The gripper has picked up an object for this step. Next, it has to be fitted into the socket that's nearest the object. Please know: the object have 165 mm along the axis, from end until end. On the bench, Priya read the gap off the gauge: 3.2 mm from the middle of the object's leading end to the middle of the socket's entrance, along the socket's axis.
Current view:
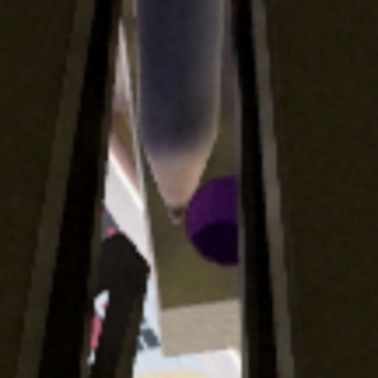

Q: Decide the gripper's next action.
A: Swing the object's back end 11 degrees down in the image, pivoting on its leading end. Move the object 5.3 mm right. Then slide it straight in.
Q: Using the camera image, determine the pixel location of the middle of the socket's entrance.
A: [229, 221]
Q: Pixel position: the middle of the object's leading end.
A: [177, 218]
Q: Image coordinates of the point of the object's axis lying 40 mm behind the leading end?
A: [178, 39]
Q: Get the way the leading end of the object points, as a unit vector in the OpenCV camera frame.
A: [0.02, 0.56, 0.83]
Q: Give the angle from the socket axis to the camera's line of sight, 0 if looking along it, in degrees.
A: 10 degrees
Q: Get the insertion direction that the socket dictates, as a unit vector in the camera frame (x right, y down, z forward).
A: [0.02, 0.39, 0.92]
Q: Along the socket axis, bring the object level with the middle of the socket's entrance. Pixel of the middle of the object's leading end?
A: [177, 223]
